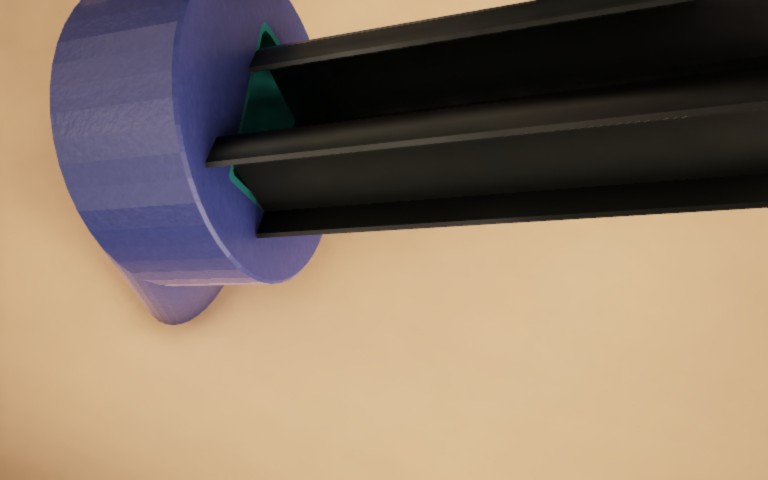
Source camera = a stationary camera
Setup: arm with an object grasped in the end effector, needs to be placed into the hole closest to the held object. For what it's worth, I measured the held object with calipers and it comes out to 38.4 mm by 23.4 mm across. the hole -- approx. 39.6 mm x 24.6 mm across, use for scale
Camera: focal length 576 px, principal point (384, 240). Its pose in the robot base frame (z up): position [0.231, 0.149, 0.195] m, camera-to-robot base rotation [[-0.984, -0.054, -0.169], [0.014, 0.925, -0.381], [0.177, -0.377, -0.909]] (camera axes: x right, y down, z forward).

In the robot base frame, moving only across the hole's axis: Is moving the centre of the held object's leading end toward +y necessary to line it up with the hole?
No
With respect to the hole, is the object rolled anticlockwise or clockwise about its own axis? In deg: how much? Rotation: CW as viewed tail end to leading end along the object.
Clockwise, 14°
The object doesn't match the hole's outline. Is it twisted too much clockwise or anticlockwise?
clockwise
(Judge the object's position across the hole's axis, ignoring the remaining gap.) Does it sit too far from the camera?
No.
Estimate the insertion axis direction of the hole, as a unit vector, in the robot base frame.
[0.89, -0.09, -0.45]
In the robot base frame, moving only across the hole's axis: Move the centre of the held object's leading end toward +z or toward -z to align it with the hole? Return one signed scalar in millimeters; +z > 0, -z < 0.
-5.4
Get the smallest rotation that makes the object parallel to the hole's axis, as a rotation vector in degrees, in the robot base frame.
[0, -1, 0]
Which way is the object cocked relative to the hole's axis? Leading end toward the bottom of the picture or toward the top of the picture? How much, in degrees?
Down, 1°
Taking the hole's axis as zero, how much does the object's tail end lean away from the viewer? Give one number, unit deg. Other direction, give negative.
-1
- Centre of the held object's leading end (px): (258, 140)
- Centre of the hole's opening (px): (274, 127)
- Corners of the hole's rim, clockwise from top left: (264, 25), (306, 92), (284, 224), (232, 173)
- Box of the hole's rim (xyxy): [232, 25, 306, 224]
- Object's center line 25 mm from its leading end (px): (364, 127)
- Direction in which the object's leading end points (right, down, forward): [-0.95, 0.05, 0.31]
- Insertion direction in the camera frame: [-0.96, 0.04, 0.29]
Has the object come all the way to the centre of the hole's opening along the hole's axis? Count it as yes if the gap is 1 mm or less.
Yes
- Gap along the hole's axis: 0.4 mm
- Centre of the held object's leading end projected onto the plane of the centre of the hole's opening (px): (257, 140)
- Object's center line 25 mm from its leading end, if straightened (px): (364, 129)
